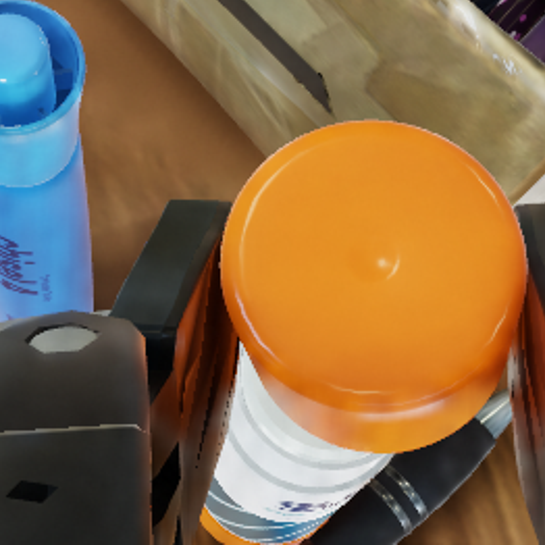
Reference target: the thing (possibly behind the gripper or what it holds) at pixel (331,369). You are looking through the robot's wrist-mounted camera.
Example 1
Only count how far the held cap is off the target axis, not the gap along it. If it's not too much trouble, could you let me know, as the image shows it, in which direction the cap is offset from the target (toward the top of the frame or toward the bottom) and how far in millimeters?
Toward the bottom of the frame, 2 mm
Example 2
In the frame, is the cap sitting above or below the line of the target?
Below
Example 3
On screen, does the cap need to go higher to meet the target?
Yes
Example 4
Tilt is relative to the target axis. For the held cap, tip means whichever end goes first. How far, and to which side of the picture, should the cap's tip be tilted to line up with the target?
10° to the left
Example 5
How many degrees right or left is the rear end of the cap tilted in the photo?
10° left.
